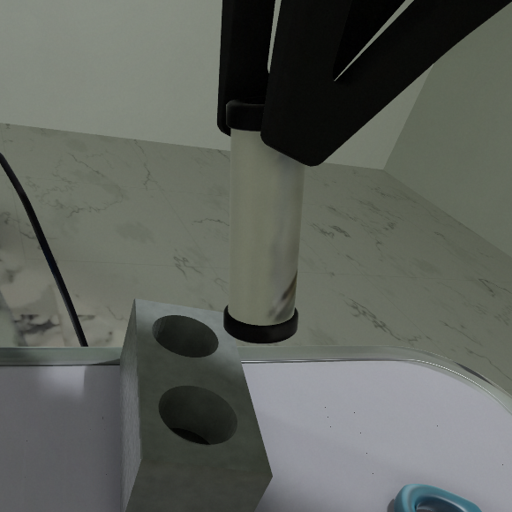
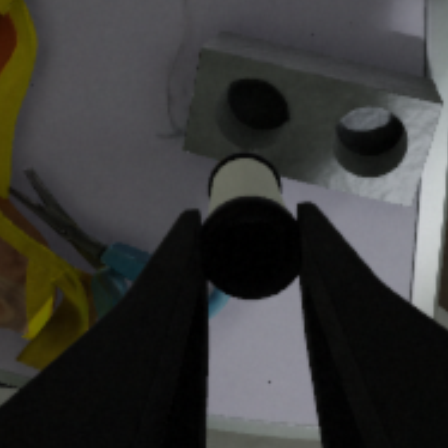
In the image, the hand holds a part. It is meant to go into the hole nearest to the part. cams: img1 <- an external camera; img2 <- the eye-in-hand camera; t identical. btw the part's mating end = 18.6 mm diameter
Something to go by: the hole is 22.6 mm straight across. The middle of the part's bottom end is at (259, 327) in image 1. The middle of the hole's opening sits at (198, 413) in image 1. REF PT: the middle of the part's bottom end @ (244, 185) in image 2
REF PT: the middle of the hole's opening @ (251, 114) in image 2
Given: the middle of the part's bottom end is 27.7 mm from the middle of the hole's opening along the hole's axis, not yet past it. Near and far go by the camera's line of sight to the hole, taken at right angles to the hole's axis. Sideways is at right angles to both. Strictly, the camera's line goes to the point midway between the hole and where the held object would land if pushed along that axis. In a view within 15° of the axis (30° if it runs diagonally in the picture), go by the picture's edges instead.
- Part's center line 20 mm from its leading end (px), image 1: (263, 253)
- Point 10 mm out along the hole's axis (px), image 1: (207, 386)
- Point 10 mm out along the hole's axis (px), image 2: (245, 125)
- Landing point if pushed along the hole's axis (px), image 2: (262, 147)
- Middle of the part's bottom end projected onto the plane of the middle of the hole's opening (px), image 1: (227, 404)
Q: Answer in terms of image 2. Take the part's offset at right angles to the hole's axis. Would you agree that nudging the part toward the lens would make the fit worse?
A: No
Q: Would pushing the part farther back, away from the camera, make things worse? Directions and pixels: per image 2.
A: Yes
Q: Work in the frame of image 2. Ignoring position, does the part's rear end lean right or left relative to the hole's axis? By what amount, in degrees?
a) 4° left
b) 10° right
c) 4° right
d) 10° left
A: c
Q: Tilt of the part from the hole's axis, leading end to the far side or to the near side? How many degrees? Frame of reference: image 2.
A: 16° to the far side
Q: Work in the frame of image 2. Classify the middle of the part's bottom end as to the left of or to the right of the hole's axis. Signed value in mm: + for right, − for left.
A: 7.6
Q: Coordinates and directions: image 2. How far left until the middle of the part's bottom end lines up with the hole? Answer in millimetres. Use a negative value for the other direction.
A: 7.6
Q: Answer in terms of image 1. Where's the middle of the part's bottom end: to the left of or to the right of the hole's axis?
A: Right
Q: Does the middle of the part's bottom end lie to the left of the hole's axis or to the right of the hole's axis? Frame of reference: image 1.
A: Right
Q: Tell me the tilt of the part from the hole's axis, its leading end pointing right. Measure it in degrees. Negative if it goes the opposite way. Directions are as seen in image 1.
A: 17
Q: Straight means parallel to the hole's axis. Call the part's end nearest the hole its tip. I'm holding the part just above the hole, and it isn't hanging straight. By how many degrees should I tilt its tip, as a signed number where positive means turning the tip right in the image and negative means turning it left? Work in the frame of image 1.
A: -17°
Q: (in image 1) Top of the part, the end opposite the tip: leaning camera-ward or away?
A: Away
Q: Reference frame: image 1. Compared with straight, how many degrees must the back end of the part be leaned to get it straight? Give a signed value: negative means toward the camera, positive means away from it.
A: -2°
